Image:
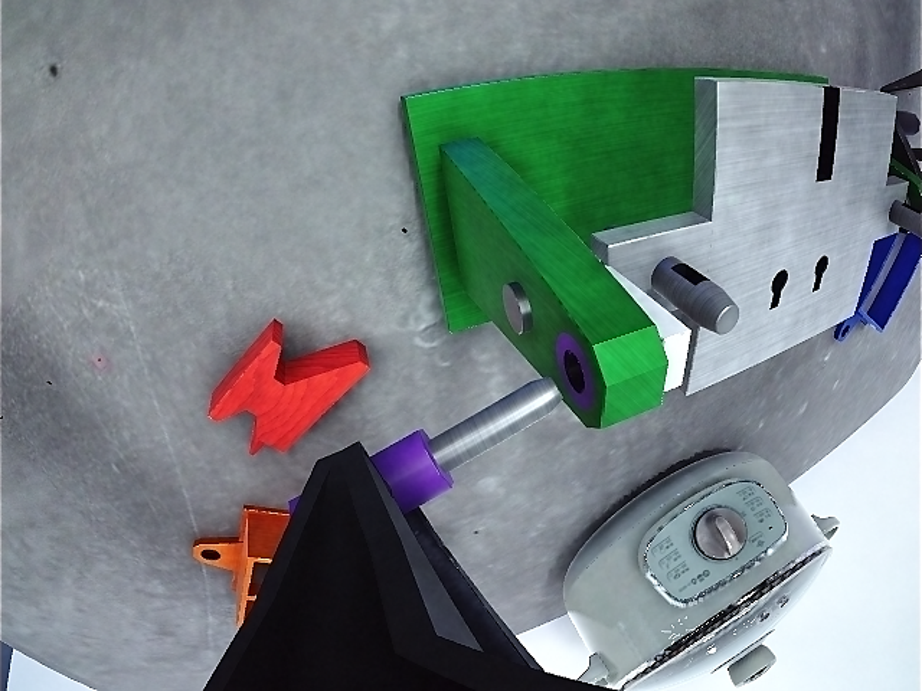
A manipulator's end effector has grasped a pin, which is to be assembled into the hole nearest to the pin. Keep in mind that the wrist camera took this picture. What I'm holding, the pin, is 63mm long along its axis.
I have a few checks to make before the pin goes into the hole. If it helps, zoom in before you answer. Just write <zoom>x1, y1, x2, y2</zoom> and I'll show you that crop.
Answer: <zoom>410, 300, 670, 560</zoom>
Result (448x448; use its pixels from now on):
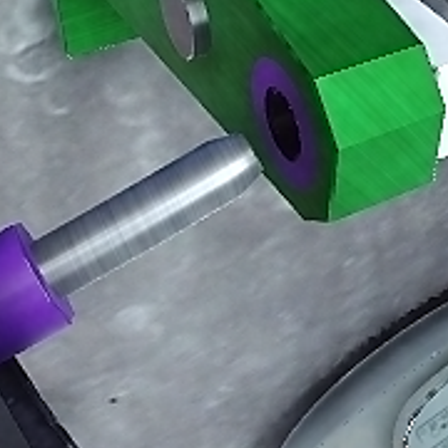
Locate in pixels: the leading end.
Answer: (251, 152)
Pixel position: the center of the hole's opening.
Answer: (283, 124)
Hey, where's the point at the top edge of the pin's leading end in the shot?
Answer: (237, 129)
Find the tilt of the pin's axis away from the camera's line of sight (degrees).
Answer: 82
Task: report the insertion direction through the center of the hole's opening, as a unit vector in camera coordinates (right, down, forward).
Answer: [0.95, -0.29, 0.13]
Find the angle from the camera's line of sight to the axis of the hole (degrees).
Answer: 70
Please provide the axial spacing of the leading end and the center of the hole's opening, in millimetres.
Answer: 6
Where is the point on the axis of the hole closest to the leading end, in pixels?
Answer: (239, 138)
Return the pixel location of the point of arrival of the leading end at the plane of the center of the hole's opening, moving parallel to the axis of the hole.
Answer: (295, 136)
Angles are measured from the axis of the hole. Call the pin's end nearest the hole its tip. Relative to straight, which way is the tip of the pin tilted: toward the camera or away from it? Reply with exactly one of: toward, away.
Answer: toward
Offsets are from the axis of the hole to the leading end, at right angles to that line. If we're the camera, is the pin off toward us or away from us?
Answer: toward us
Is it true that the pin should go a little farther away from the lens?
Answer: Yes
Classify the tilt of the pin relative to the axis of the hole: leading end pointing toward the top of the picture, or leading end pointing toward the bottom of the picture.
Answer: Up
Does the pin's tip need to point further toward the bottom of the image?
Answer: Yes
